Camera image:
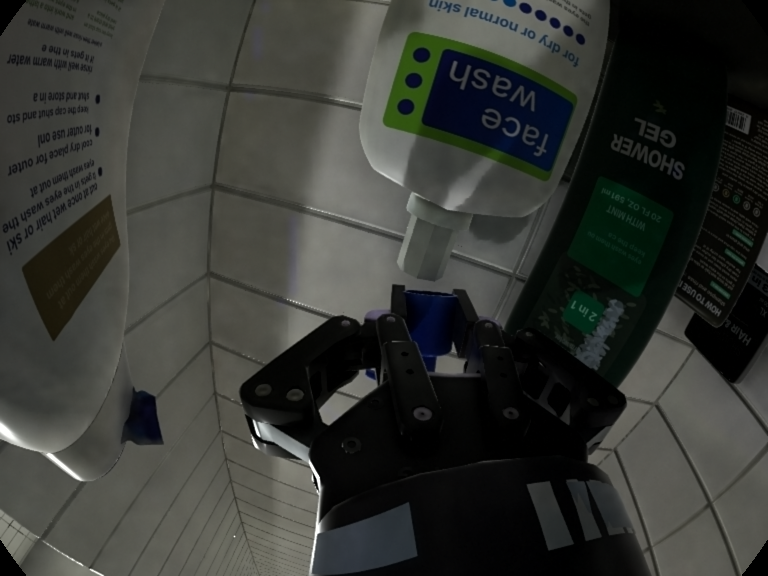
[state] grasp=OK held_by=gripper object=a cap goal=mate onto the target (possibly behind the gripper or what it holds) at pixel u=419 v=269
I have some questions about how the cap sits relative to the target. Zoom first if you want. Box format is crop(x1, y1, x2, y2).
crop(340, 210, 520, 390)
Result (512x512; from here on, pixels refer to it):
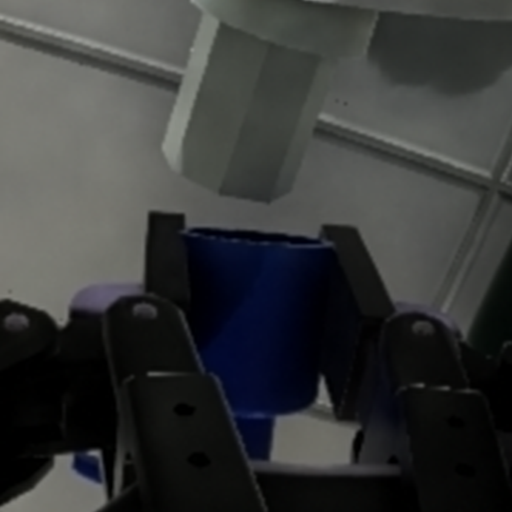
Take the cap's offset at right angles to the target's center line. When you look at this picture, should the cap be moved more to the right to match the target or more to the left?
left
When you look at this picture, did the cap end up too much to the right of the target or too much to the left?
right
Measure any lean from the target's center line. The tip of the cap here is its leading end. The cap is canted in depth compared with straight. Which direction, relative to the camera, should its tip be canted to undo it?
Toward the camera
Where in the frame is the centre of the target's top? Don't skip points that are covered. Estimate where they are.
[226, 169]
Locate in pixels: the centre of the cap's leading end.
[256, 235]
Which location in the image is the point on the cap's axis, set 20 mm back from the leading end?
[246, 340]
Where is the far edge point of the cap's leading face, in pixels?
[263, 230]
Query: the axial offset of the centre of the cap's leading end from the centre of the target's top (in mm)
10
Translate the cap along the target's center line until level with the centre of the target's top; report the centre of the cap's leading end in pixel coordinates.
[273, 190]
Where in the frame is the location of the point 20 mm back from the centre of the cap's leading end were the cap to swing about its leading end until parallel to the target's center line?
[222, 322]
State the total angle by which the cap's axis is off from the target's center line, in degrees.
25
